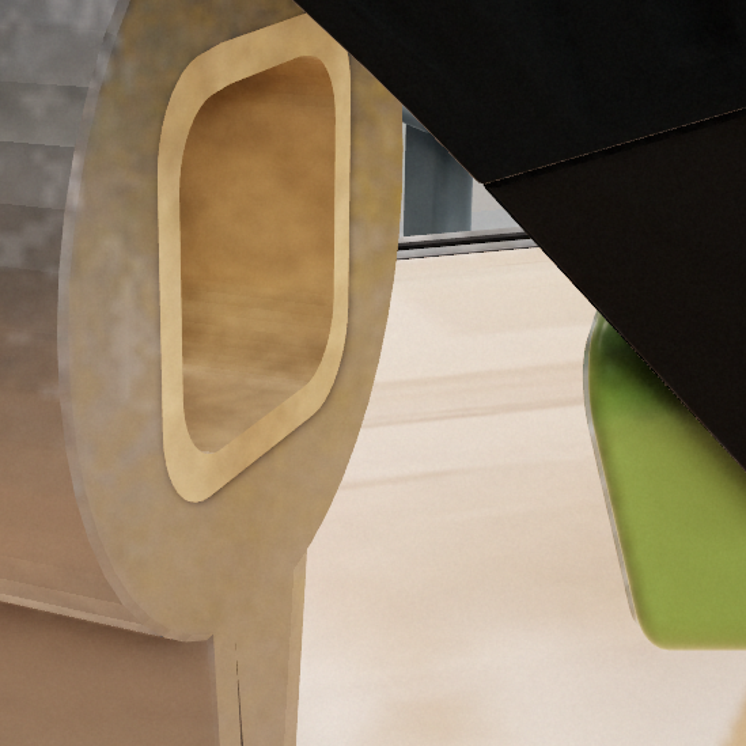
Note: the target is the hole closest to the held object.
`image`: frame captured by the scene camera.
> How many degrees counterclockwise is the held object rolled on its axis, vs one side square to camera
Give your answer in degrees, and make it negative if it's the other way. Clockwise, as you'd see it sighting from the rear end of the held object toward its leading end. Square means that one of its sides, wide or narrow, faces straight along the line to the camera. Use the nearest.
33

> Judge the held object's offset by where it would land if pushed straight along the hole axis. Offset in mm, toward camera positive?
2 mm

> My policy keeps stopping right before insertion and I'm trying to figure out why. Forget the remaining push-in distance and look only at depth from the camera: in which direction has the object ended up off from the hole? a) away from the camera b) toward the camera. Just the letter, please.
b

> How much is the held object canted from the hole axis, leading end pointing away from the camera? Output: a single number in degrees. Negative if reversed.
0

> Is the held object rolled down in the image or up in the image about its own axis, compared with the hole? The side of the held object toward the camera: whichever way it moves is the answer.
Down

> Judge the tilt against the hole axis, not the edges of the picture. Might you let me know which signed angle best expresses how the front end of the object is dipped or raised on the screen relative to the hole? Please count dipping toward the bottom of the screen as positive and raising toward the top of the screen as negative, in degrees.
+12°

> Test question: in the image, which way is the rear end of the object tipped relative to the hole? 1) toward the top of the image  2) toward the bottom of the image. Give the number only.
1

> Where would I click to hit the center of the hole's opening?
[264, 250]

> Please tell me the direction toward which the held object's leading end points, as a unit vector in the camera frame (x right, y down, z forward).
[-0.88, 0.07, 0.47]

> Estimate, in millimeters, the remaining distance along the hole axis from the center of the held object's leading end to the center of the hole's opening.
37 mm

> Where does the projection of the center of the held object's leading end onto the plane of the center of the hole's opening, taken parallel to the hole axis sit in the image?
[242, 363]
